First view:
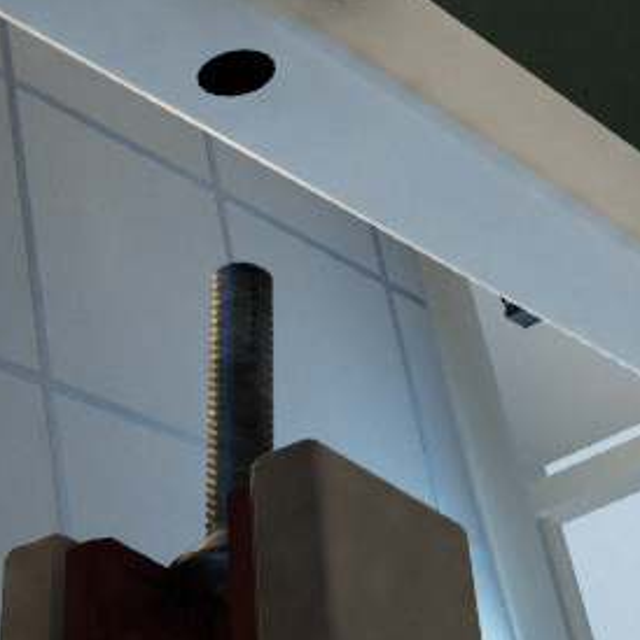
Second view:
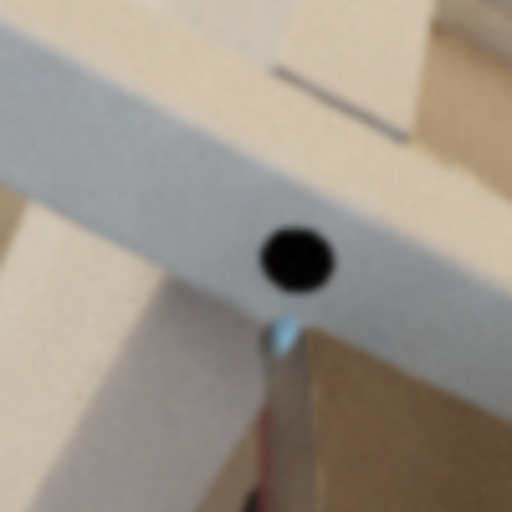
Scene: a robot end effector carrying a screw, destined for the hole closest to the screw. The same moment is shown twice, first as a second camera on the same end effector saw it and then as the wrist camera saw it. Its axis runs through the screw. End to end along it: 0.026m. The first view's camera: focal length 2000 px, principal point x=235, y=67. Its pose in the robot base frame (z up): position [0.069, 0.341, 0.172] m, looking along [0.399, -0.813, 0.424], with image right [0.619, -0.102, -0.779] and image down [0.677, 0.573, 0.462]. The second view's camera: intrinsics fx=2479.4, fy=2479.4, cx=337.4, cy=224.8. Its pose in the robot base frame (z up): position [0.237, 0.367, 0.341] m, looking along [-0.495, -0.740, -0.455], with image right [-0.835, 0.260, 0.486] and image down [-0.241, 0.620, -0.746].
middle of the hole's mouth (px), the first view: x=236, y=73
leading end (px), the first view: x=241, y=274
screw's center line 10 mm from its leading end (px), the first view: x=240, y=388
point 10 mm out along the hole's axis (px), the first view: x=256, y=175
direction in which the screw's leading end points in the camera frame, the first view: [0.01, -0.76, 0.65]
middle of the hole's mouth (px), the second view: x=297, y=260
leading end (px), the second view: x=290, y=338
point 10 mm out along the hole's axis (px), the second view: x=283, y=319
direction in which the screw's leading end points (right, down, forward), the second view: [-0.08, -0.48, 0.88]
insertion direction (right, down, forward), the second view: [0.10, -0.47, 0.88]
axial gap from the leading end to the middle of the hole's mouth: 17 mm
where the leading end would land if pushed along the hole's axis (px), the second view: x=314, y=233
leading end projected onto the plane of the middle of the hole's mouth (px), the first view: x=207, y=90

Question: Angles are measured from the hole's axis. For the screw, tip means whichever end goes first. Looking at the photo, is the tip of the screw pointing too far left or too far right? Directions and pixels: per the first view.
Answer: It's pointing too far right.

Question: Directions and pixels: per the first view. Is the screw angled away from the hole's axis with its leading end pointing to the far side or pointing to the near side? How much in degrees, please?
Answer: 5.4° to the far side

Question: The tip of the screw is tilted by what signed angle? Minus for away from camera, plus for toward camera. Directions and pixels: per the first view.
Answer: -5.4°

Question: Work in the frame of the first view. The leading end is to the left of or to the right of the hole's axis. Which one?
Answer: left

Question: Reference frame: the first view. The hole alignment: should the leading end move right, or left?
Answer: right

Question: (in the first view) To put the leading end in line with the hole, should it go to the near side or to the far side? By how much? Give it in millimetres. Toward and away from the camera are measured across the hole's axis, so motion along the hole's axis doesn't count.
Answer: 2 mm to the near side
